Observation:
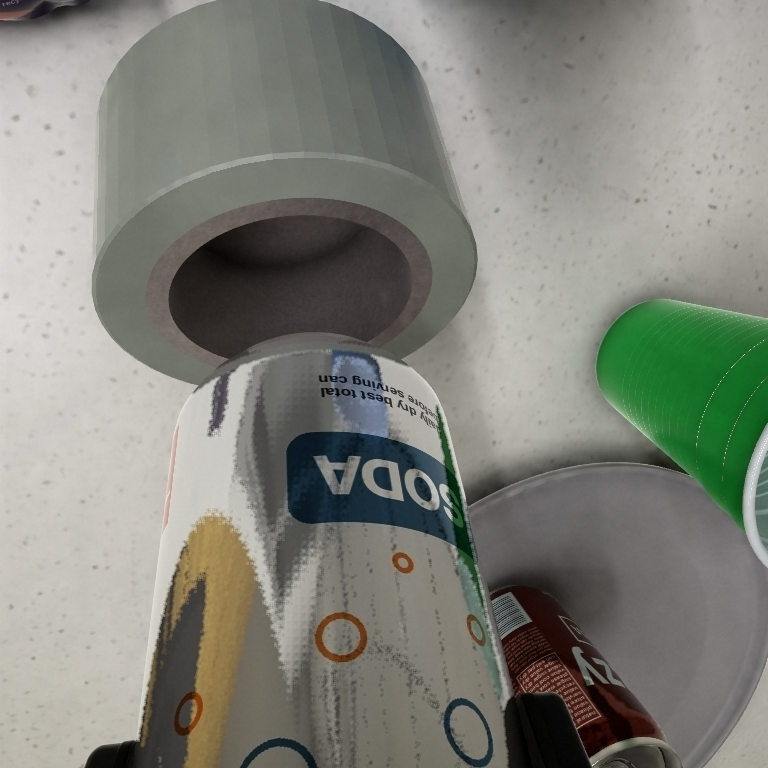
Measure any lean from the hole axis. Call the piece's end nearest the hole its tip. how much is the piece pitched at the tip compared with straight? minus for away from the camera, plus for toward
-16.2°

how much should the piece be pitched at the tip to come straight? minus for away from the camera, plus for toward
+16.2°

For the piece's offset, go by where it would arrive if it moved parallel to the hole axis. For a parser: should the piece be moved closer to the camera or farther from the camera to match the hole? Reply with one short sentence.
It should be moved farther from the camera.

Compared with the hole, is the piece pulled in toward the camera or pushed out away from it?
Pulled in

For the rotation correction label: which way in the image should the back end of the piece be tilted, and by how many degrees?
Right, 3.3°
